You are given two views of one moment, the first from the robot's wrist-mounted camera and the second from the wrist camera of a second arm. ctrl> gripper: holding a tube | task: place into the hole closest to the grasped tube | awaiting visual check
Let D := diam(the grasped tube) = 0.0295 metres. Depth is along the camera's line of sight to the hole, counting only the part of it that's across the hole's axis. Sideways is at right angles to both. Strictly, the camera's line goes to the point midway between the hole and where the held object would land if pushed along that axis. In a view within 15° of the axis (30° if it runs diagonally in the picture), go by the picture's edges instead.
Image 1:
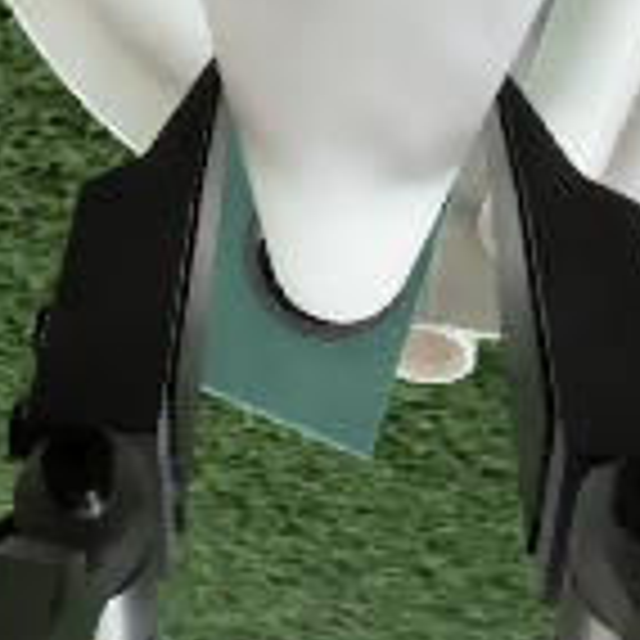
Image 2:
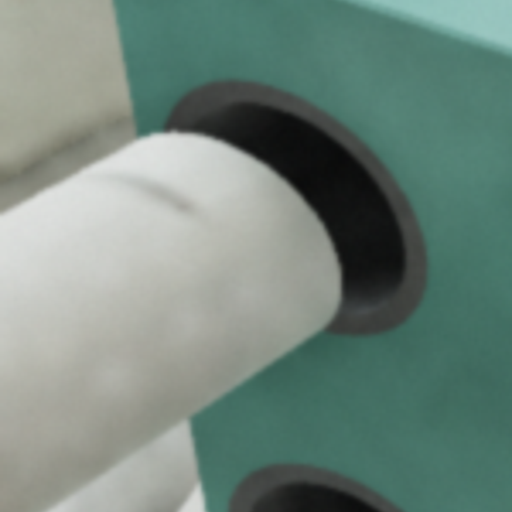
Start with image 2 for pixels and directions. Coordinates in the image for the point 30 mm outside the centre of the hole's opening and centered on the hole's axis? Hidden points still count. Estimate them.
[97, 320]

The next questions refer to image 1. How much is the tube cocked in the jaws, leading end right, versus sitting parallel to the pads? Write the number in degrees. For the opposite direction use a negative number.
-0.1

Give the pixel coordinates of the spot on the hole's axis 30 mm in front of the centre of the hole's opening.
[336, 231]

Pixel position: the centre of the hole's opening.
[327, 250]

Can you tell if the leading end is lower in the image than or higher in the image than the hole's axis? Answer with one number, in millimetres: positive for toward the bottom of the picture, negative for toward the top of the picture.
0.2

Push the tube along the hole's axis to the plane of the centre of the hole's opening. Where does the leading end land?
[337, 251]

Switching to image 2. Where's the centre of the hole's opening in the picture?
[295, 211]

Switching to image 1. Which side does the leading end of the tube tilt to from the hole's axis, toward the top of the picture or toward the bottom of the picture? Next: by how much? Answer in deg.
Down, 0.9°

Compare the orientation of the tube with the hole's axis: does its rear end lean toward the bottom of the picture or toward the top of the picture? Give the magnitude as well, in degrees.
Up, 0.9°

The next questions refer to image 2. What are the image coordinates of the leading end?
[228, 238]

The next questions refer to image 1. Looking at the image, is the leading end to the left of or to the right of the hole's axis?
Right

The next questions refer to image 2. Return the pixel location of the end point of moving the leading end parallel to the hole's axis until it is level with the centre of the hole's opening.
[280, 210]

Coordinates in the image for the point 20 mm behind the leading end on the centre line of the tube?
[102, 314]

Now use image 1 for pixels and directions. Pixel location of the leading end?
[340, 246]

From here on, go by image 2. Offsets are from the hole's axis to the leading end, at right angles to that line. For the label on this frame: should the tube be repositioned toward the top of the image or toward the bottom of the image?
Bottom
